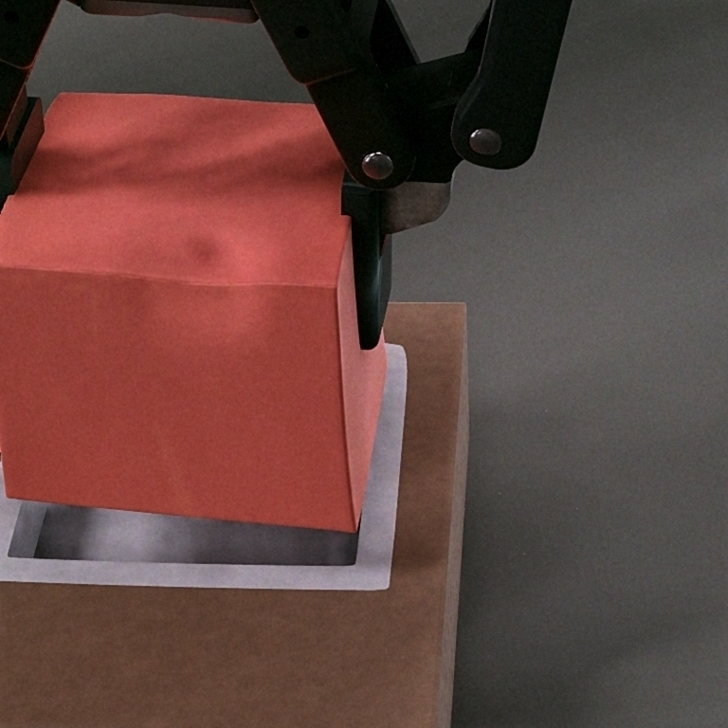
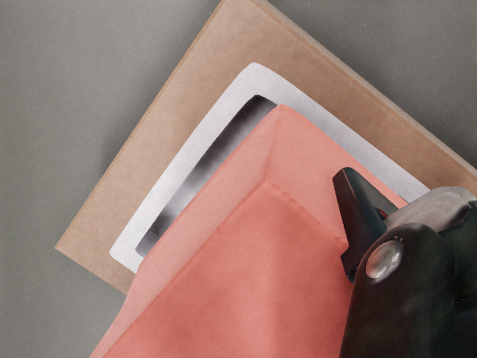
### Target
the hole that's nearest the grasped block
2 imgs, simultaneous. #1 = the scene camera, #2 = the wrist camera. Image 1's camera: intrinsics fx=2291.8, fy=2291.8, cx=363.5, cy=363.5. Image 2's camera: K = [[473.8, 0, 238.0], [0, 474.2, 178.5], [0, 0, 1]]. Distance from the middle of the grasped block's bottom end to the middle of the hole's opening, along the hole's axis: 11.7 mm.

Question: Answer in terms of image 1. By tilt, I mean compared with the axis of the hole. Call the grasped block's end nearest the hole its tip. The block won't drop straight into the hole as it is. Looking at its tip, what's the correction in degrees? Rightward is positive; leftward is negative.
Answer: +3.8°

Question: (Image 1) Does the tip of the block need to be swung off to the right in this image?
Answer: Yes.

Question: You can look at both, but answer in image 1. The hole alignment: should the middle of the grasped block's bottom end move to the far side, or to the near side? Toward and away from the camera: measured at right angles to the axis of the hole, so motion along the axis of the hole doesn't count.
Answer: far side

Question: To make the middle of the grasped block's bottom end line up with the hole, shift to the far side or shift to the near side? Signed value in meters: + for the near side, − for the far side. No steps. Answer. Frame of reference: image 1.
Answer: -0.004

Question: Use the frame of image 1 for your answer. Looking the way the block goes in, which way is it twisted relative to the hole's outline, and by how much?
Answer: Clockwise, 2.5°

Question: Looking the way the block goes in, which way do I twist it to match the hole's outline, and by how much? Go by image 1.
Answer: Counterclockwise, 2.5°

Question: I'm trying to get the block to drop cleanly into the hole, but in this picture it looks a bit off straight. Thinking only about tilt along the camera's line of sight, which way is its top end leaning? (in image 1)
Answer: Away from the camera

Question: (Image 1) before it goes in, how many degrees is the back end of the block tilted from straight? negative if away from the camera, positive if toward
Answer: -2.7°

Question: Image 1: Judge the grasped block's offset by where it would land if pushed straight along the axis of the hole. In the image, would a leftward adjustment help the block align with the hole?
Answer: Yes
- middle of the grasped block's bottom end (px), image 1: (208, 421)
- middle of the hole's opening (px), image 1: (200, 454)
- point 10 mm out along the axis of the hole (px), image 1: (196, 416)
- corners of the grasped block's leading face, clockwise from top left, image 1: (77, 320), (394, 346), (356, 537), (3, 505)
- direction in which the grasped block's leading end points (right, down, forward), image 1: [-0.01, 0.81, 0.58]
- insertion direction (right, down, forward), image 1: [0.05, 0.78, 0.62]
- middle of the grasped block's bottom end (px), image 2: (286, 254)
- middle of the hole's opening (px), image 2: (271, 234)
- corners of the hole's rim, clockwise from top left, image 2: (256, 85), (426, 216), (283, 353), (130, 250)
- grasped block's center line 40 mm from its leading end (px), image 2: (283, 343)
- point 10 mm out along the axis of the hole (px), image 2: (269, 251)
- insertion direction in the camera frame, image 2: [0.10, -0.37, 0.92]
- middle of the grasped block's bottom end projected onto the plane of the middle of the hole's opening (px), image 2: (286, 234)
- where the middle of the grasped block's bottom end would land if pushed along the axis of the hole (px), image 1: (214, 467)
